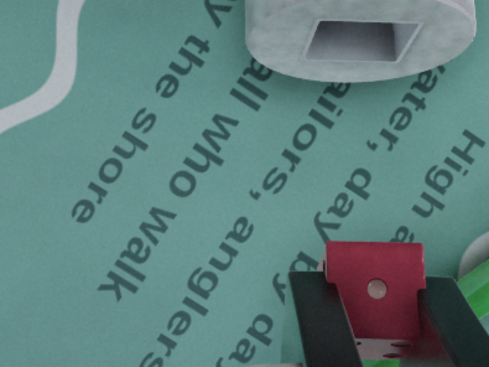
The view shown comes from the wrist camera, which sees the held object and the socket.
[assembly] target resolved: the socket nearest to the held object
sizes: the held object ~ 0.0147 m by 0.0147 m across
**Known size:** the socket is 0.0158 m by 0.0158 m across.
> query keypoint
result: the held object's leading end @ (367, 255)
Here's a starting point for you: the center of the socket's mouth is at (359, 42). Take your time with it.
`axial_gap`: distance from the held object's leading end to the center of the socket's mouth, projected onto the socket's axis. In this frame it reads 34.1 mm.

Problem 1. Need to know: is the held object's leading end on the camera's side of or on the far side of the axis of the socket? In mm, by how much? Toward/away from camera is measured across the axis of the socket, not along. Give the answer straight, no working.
5.4 mm to the far side

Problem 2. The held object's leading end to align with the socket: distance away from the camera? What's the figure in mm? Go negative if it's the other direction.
-5.4

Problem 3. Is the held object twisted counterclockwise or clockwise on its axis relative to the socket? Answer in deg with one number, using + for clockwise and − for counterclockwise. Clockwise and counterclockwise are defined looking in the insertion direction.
-3

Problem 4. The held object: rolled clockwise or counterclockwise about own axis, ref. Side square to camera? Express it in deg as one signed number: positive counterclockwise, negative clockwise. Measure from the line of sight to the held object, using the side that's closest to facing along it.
-9

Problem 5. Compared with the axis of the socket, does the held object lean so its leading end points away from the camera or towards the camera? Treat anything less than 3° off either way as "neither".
Away

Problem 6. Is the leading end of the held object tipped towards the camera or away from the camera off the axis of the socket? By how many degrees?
6° away

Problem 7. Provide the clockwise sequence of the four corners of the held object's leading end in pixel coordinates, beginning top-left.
(326, 239), (423, 241), (406, 270), (316, 268)

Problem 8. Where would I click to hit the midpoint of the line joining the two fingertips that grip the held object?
(364, 333)

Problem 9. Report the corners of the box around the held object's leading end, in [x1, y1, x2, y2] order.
[316, 239, 423, 270]

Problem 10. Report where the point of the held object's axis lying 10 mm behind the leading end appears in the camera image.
(370, 318)

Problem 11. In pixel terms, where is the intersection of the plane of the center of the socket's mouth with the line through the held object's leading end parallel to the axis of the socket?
(357, 54)

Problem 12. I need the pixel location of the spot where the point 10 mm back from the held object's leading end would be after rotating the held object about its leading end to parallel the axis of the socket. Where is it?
(371, 319)
